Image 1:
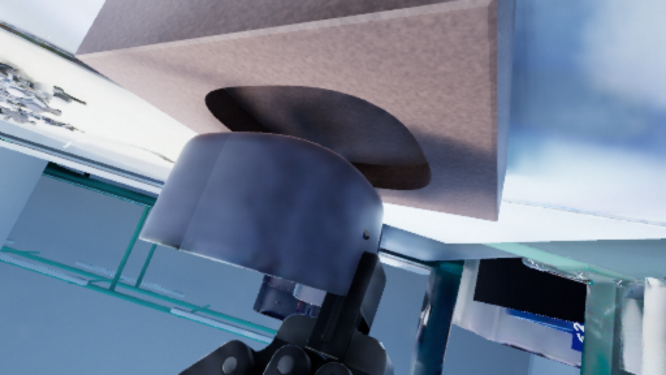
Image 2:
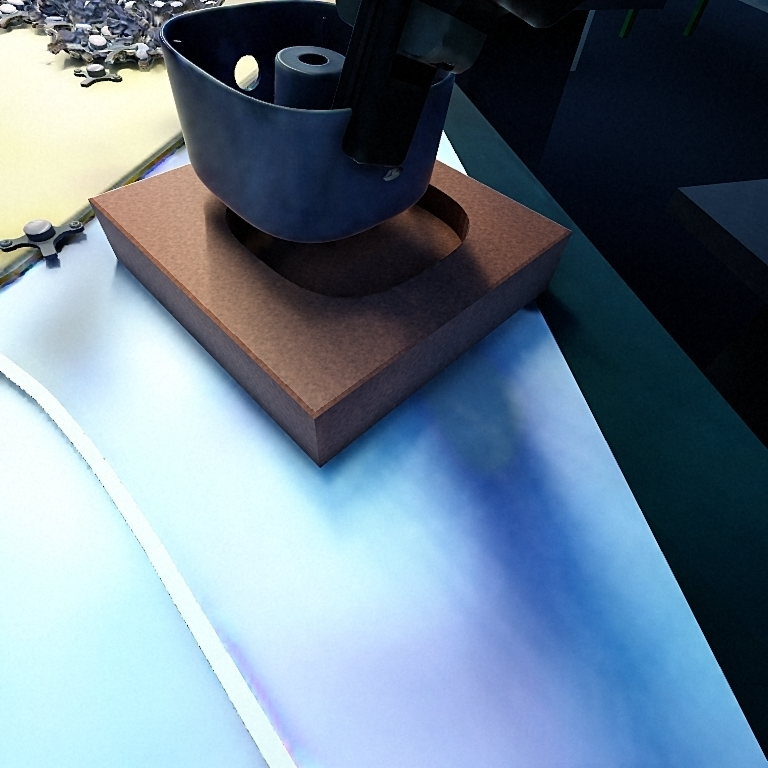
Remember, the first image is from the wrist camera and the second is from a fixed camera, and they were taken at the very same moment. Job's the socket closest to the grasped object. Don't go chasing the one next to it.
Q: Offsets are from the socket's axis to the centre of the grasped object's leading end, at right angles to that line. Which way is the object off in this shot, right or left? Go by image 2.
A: It's off to the left.
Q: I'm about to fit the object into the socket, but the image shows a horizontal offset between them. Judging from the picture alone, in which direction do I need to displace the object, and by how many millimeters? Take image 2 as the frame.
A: Right, 13.5 mm.
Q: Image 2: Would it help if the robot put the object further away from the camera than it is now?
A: No
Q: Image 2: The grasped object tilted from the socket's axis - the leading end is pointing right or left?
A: Left
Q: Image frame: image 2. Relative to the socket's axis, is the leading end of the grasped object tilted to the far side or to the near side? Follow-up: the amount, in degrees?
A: 1° to the far side
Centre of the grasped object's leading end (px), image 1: (292, 174)
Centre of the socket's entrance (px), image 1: (322, 148)
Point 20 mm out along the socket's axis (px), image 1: (307, 194)
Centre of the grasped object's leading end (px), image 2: (313, 178)
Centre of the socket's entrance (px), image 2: (349, 215)
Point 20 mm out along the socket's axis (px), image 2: (349, 165)
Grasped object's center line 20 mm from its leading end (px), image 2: (313, 124)
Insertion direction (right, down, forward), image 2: [-0.06, 0.61, 0.79]
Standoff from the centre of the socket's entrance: 10.9 mm
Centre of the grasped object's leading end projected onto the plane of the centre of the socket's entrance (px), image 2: (315, 203)
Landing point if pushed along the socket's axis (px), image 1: (300, 151)
